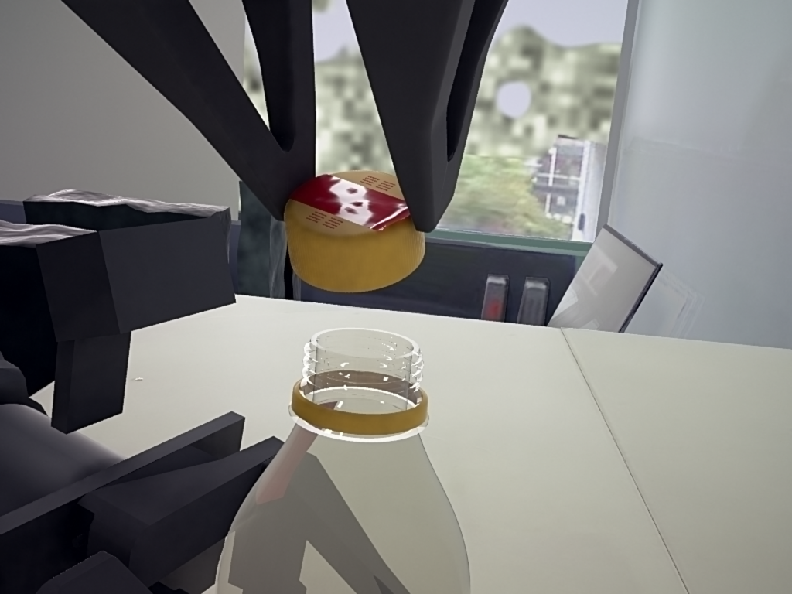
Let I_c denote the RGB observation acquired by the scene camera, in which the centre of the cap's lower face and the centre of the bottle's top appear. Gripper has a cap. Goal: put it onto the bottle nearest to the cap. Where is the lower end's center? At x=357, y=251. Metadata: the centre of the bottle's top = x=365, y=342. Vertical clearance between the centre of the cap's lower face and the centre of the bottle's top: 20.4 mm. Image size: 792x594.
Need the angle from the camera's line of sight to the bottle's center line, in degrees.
74
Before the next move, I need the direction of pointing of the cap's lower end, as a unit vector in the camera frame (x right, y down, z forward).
[0.06, 0.79, 0.61]
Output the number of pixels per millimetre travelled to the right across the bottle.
4.4
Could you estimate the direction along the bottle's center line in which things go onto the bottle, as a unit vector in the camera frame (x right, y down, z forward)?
[-0.08, 0.97, 0.23]
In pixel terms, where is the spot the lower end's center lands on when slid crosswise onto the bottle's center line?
x=372, y=253
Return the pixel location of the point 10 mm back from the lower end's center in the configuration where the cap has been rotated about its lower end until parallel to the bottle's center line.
x=360, y=206
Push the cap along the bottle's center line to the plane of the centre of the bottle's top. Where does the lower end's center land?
x=351, y=340
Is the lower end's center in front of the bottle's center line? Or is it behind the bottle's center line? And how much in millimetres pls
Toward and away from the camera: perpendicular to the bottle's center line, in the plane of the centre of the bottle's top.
0.9 mm behind
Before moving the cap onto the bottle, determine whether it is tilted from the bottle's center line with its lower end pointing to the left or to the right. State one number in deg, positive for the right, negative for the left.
8
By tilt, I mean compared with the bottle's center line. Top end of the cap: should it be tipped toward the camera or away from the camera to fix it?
away
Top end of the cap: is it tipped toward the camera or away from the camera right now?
toward
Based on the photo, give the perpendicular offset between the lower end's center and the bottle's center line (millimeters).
3.3
